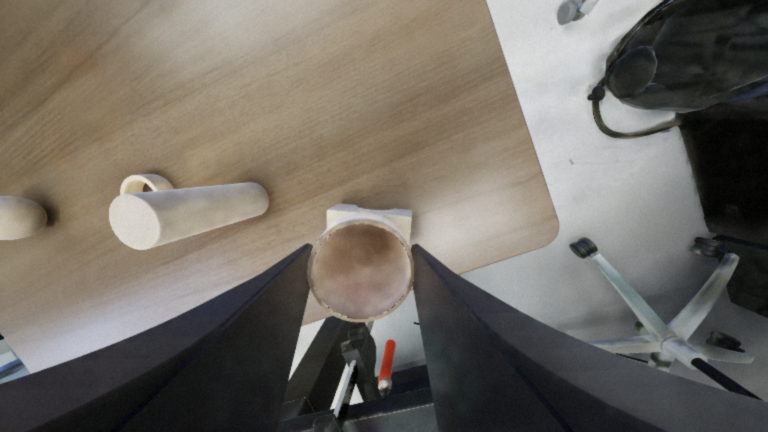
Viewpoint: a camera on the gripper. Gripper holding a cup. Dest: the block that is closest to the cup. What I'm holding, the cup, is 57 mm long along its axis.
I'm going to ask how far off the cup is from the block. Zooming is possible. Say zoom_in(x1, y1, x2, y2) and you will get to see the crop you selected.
zoom_in(280, 180, 450, 350)
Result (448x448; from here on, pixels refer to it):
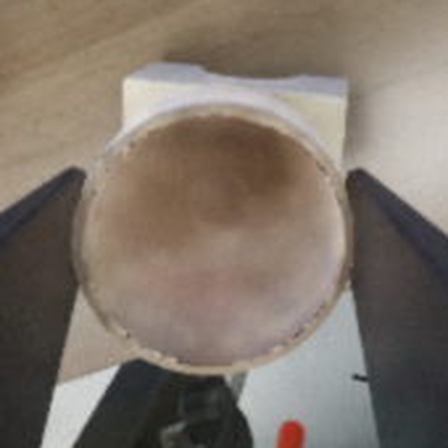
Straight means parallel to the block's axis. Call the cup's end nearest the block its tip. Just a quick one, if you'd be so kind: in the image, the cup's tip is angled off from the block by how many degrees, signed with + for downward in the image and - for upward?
+5°
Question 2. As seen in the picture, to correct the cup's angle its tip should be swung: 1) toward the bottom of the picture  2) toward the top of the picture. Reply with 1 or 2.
2
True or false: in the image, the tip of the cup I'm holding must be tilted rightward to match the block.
True
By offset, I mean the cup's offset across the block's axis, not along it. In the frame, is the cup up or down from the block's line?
It's down from the line in the frame.
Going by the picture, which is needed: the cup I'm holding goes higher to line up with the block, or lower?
higher
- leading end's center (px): (224, 162)
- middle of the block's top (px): (229, 140)
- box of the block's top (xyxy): [121, 77, 348, 203]
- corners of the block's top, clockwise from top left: (121, 77), (348, 97), (338, 203), (121, 179)
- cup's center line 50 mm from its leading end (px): (216, 228)
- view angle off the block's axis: 20°
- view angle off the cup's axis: 13°
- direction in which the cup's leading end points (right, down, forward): [-0.05, -0.12, 0.99]
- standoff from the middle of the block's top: 9.9 mm
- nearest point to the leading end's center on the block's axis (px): (221, 151)
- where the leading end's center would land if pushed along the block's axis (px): (232, 150)
